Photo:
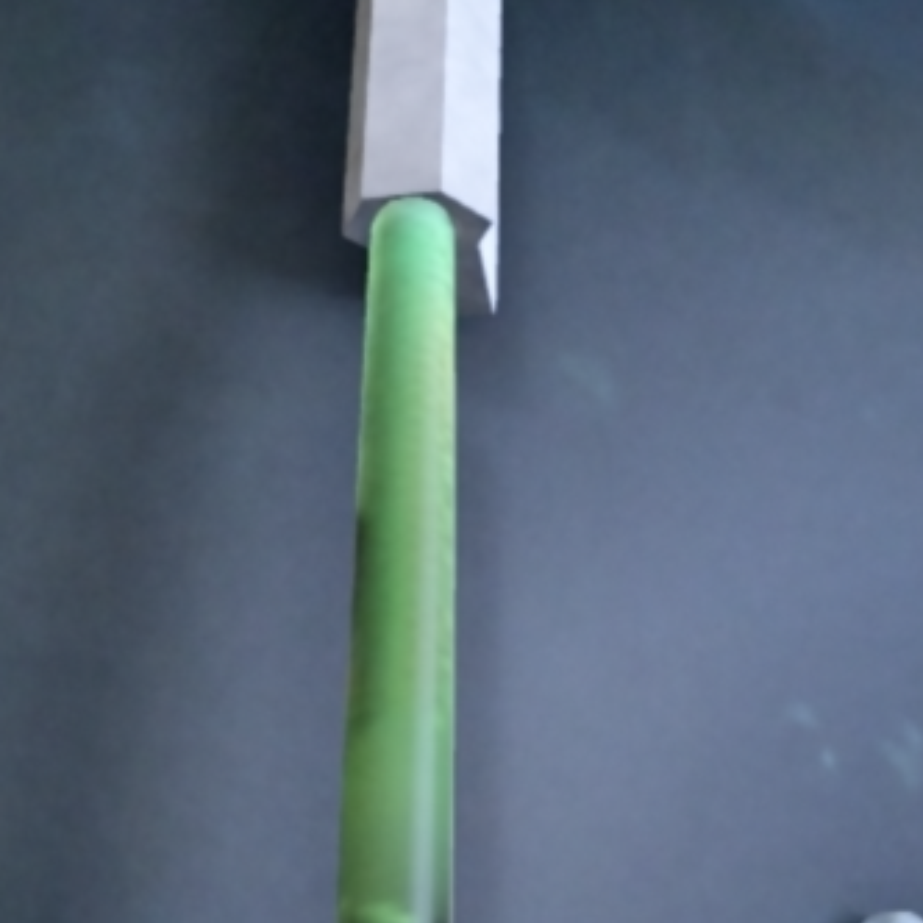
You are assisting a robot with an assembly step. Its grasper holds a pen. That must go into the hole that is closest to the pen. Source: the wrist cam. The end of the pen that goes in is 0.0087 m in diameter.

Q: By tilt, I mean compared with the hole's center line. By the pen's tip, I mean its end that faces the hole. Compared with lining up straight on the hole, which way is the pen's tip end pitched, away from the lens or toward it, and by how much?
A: Away from the lens, 7°

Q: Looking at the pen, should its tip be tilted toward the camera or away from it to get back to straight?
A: toward

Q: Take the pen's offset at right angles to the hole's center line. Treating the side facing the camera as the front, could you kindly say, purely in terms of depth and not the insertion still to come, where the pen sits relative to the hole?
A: In front of it
